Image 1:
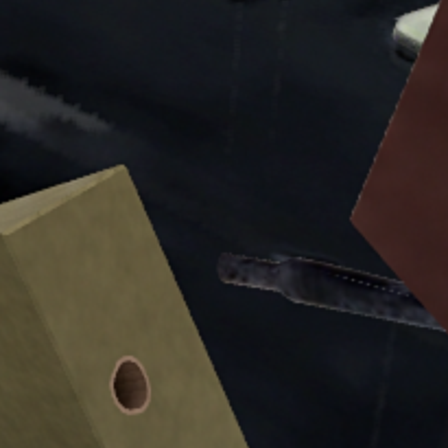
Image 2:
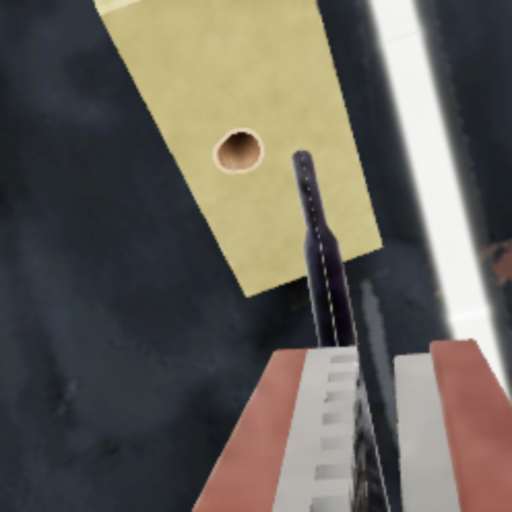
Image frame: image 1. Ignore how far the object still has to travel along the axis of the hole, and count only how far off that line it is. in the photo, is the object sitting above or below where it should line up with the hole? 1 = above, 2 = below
1
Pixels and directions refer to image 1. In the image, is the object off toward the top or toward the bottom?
Top
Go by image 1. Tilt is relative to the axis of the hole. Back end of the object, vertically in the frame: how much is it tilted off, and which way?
17°, down
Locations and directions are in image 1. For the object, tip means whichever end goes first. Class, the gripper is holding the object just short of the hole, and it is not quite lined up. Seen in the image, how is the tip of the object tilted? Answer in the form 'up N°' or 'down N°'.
up 17°
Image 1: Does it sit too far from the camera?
Yes.
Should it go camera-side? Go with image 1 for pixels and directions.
Yes.
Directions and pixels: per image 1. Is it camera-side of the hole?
No.
